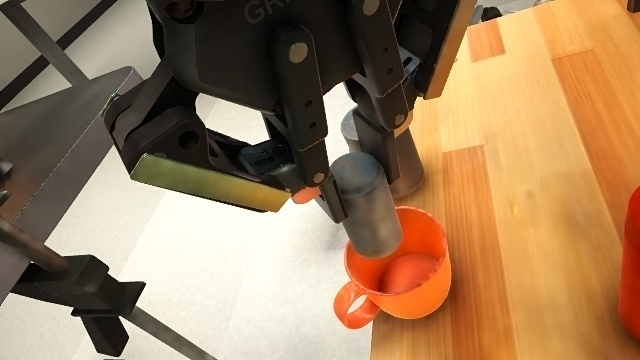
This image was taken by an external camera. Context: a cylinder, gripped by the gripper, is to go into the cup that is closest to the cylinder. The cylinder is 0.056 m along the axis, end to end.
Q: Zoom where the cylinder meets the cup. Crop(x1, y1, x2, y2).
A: crop(300, 110, 500, 310)
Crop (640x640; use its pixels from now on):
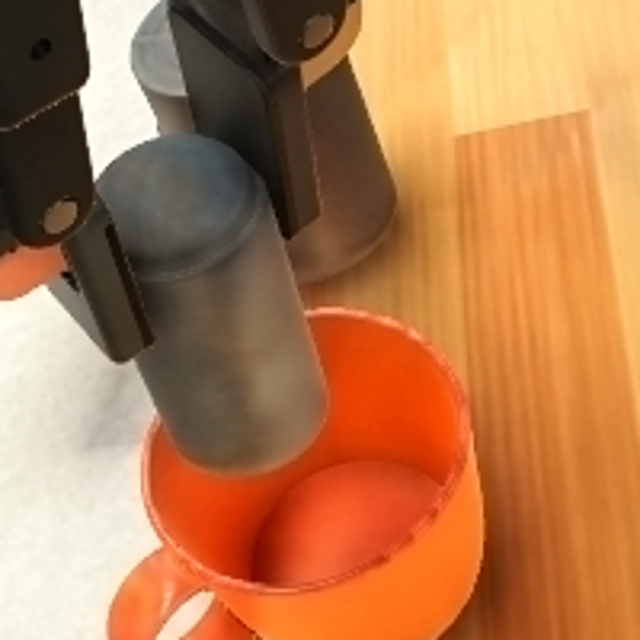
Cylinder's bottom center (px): [246, 407]
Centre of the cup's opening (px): [296, 439]
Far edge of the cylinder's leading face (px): [216, 349]
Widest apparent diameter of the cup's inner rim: 318 px
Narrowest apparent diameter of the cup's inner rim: 255 px
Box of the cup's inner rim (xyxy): [148, 316, 457, 582]
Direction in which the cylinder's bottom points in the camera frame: [0.30, 0.65, 0.70]
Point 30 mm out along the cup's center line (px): [240, 333]
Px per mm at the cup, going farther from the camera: 4.7
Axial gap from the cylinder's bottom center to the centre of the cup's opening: 9.3 mm
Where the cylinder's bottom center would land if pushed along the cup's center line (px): [263, 438]

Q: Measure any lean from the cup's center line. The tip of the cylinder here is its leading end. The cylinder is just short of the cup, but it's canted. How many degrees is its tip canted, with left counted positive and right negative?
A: +5°

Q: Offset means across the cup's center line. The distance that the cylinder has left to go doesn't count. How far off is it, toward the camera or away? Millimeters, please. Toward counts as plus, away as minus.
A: -3.6 mm

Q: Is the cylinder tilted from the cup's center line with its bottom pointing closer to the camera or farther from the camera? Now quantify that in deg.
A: Farther, 5 deg

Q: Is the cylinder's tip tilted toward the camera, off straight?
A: No.
